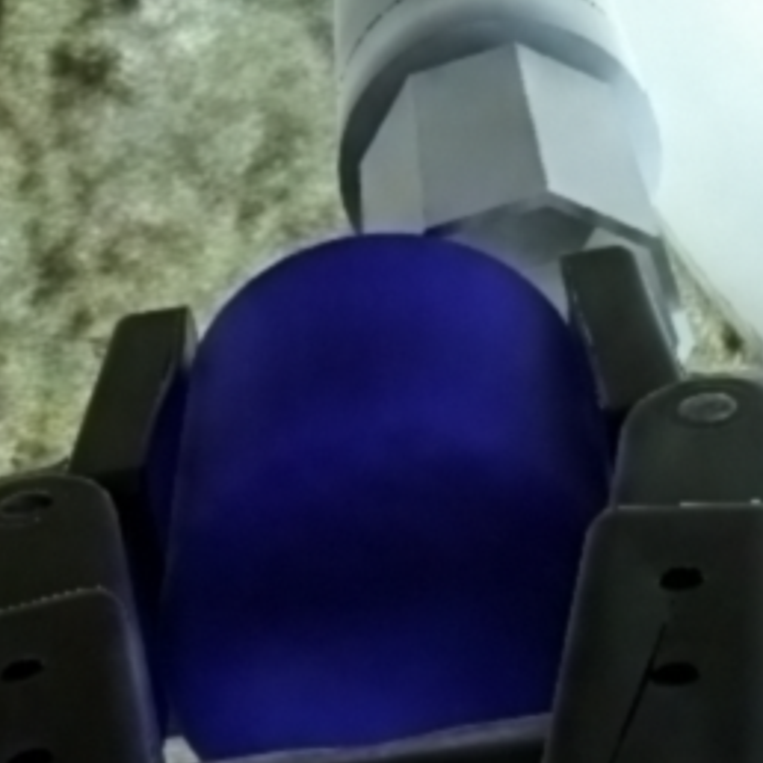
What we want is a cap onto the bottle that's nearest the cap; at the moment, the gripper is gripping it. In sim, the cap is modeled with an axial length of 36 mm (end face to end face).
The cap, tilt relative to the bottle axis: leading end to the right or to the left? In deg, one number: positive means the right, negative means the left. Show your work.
Leading end at (387, 412)
30 mm back along its center line: (395, 643)
If it were straight, that would be at (404, 650)
The difference has a component of 7.6 px to the left
At about 13.46 px/mm, that's 7.6 / 13.46 = 0.6 mm
Its rear end leans asin(0.6 / 30) = 1° that way, so its leading end points to the right
Answer: 1
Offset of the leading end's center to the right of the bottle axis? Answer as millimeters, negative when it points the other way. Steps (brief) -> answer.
Leading end at (387, 412), bottle at (532, 338)
Gap along the axis ≈ 7.7 mm
Pushed straight on, it lands at (384, 363)
Its miss has a component of 150.4 px to the left
Scale that way ≈ 10.78 px/mm
Offset = 150.4 / 10.78 = 14.0 mm
Answer: -14.0
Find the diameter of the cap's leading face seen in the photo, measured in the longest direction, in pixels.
404 px
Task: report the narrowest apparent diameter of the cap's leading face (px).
346 px
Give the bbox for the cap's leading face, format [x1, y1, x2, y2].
[185, 233, 588, 580]
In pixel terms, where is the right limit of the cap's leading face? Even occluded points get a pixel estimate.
(589, 388)
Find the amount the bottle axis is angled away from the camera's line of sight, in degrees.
33°
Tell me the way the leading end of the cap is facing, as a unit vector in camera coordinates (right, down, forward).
[-0.02, -0.34, 0.94]
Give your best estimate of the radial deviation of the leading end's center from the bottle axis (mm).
14.0 mm
